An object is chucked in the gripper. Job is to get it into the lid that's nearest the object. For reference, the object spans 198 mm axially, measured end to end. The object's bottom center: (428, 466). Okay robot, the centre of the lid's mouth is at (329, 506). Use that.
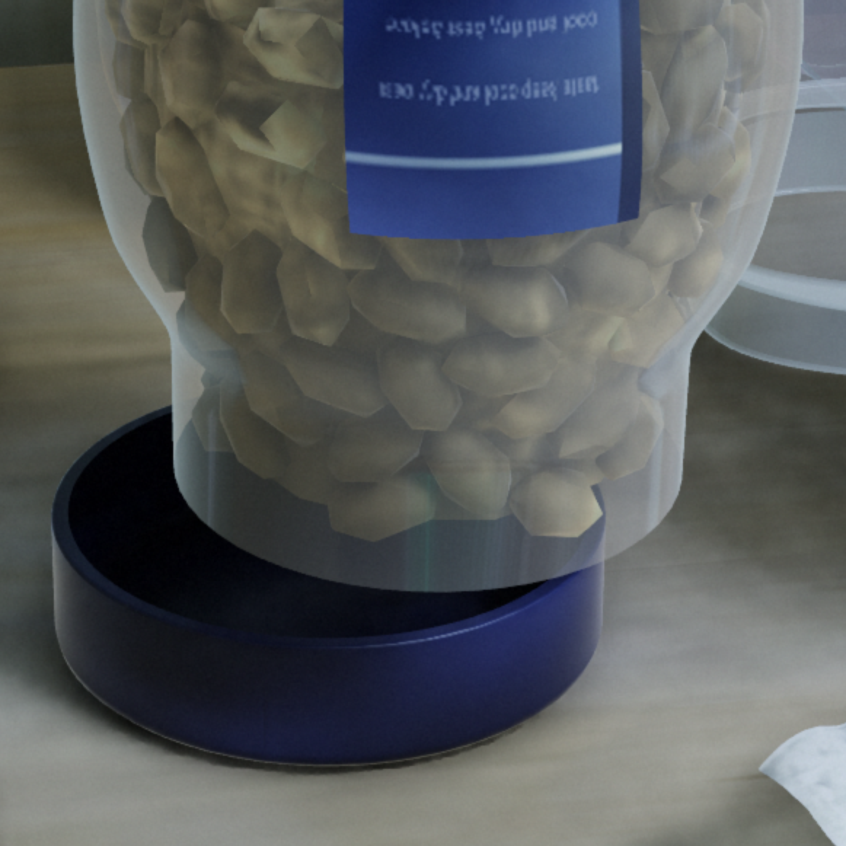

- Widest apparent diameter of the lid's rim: 517 px
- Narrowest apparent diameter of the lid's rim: 250 px
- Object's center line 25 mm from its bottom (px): (429, 279)
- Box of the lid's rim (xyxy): [70, 387, 587, 638]
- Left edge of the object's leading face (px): (173, 465)
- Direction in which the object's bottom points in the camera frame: [-0.02, 0.87, 0.49]
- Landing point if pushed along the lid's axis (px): (428, 483)
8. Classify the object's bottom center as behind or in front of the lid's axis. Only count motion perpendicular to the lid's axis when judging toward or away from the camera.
Behind
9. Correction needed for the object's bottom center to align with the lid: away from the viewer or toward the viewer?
Toward
